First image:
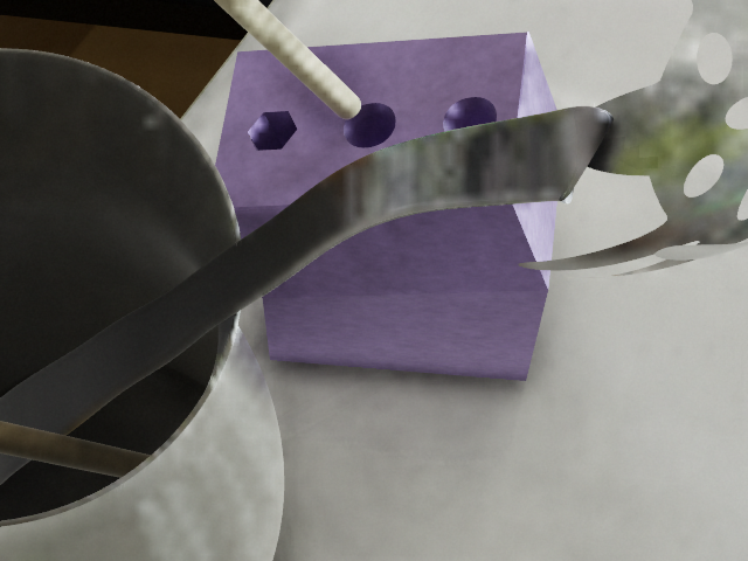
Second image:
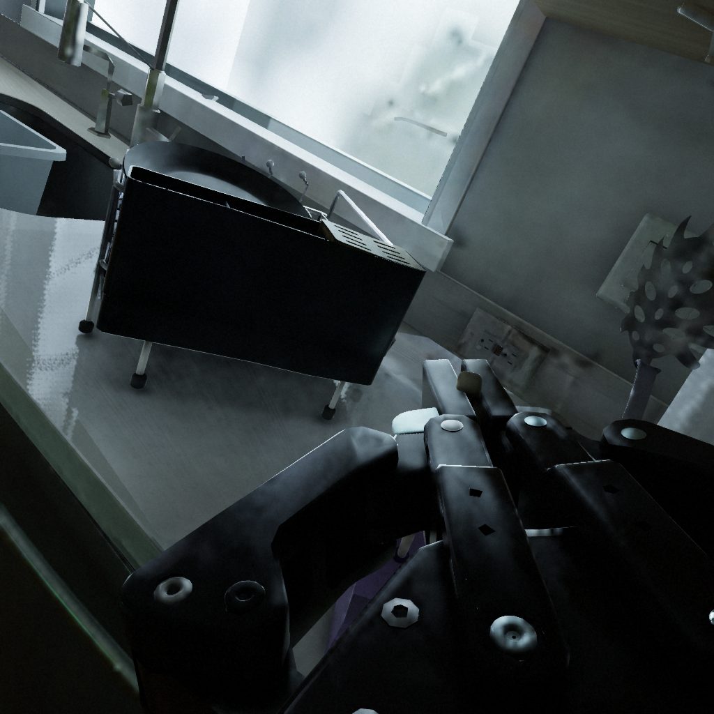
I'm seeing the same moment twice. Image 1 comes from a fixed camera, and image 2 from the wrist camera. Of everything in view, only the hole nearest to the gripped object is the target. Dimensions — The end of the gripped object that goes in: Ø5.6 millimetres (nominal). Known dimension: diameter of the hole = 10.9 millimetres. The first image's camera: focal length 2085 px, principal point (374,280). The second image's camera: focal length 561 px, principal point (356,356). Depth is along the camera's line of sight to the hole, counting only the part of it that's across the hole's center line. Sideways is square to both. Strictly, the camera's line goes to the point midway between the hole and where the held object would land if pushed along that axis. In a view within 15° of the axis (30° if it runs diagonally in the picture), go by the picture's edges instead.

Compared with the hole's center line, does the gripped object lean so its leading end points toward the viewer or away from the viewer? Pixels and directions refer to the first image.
toward

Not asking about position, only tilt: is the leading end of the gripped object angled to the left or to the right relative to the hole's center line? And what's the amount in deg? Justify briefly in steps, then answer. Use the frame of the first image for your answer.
Leading end at (352,111)
30 mm back along its center line: (260,22)
If it were straight, that would be at (307,20)
The difference has a component of 44.0 px to the left
At about 5.27 px/mm, that's 44.0 / 5.27 = 8.3 mm
Its rear end leans asin(8.3 / 30) = 16° that way, so its leading end points to the right
Final answer: right, 16 deg

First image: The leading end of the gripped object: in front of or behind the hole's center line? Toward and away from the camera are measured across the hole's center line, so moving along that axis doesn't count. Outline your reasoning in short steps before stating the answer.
The first image: leading end at (352,111), hole at (369,125)
The second image: leading end at (401,553), hole at (400,555)
Let g be the gap along the axis, d the offset away from the first image's camera, and s the offset to the right in the first image
s ≈ -1.7 mm
In the first image it looks 4.0 mm out along the axis: 0.63 g + 0.78 d = 4.0
In the second image it looks 1.1 mm out along the axis: 0.53 g - 0.52 d + 0.67 s = 1.1
Solving: g = 5.2 mm, d = 1.0 mm
Final answer: behind

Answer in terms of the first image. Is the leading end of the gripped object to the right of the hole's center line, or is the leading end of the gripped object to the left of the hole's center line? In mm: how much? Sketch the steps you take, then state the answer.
Leading end at (352,111), hole at (369,125)
Gap along the axis ≈ 5.2 mm
Pushed straight in, it lands at (360,125)
Its miss has a component of 8.5 px to the left
Scale that way ≈ 4.95 px/mm
Offset = 8.5 / 4.95 = 1.7 mm
Final answer: left, 1.7 mm
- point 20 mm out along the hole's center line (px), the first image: (340,67)
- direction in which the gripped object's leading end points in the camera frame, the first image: [0.59, 0.51, 0.63]
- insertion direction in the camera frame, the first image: [0.28, 0.50, 0.82]
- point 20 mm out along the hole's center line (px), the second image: (407,537)
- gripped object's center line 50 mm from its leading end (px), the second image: (409,534)
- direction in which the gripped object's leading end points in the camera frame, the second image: [-0.01, 0.50, 0.87]
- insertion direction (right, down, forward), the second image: [-0.16, 0.74, 0.65]
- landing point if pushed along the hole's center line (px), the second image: (399,558)
